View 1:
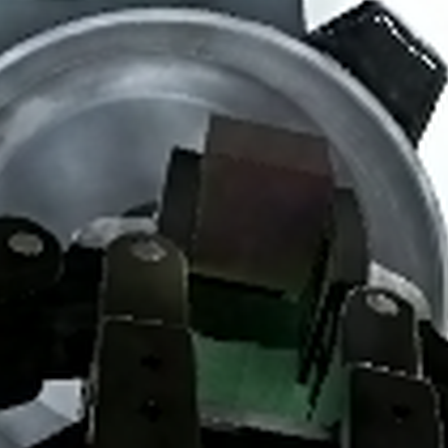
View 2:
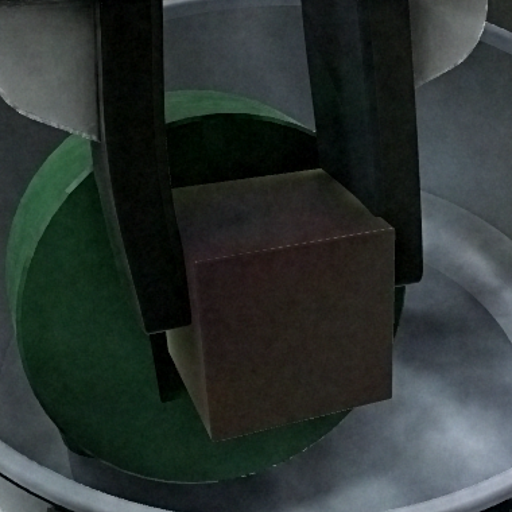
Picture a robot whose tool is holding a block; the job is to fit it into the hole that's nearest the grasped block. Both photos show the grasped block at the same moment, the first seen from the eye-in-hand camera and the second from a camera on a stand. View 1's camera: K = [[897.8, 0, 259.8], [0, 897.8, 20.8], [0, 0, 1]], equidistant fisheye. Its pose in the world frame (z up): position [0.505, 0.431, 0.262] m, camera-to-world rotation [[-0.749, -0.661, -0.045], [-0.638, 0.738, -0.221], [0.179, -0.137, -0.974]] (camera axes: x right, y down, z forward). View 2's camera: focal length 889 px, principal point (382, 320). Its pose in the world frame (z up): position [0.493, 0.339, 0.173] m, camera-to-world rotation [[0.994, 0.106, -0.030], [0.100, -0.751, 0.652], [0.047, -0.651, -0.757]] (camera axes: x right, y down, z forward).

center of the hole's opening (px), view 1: (242, 262)
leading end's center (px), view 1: (243, 256)
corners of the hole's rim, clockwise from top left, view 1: (188, 225), (296, 245), (301, 302), (180, 281)
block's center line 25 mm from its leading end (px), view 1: (269, 144)
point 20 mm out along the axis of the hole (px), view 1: (260, 182)
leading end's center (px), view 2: (244, 260)
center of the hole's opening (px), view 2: (229, 313)
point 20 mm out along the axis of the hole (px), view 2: (269, 366)
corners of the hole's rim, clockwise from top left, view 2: (135, 253), (299, 223), (311, 365), (161, 403)
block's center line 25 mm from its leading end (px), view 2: (302, 336)
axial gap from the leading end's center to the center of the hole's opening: 8.0 mm
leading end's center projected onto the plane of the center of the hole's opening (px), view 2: (229, 243)
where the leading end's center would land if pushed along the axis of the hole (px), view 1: (235, 288)
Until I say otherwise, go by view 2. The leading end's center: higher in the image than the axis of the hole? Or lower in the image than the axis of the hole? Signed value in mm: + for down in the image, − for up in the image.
-11.7
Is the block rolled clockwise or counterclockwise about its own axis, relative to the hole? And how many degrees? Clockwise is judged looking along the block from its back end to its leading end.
clockwise, 1 degree
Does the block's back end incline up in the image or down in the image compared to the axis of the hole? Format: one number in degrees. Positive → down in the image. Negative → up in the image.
3
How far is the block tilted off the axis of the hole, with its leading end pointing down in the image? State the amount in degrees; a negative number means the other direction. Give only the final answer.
-3
